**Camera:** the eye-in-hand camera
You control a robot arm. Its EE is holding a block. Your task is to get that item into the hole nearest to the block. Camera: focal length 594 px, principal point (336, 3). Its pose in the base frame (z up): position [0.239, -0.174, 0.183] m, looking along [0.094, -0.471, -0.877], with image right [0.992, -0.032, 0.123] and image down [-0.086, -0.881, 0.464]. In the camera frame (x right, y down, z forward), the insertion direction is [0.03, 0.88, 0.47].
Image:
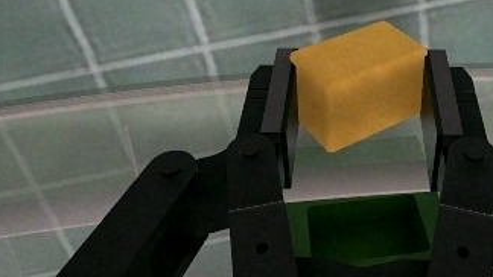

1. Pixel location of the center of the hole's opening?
(366, 227)
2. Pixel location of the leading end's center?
(358, 114)
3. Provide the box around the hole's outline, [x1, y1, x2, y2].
[306, 193, 431, 265]
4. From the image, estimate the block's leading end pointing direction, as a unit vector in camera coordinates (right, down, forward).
[0.01, 0.89, 0.46]
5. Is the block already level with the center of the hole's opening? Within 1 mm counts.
No
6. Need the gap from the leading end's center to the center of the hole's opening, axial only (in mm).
35.3 mm
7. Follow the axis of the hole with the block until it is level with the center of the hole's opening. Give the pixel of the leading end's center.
(359, 196)
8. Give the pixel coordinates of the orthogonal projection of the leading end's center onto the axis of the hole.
(365, 142)
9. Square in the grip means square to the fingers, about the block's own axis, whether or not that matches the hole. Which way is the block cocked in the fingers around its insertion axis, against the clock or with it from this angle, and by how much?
Against the clock, 35°
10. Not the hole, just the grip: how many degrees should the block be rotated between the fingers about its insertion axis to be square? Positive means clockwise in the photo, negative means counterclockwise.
35°
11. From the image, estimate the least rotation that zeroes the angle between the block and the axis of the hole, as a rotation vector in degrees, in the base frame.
[0, 0, 1]
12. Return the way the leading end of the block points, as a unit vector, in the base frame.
[-0.02, -1.00, 0.01]
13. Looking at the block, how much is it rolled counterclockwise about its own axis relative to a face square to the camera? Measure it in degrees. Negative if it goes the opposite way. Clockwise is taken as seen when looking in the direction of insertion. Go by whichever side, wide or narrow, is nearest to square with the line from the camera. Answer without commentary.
+35
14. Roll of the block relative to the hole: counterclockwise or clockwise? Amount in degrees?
Counterclockwise, 26°
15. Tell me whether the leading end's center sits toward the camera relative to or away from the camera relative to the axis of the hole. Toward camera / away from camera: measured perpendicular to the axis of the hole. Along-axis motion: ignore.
Away
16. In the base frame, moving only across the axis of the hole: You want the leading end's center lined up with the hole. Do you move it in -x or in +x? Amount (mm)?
0.0 mm
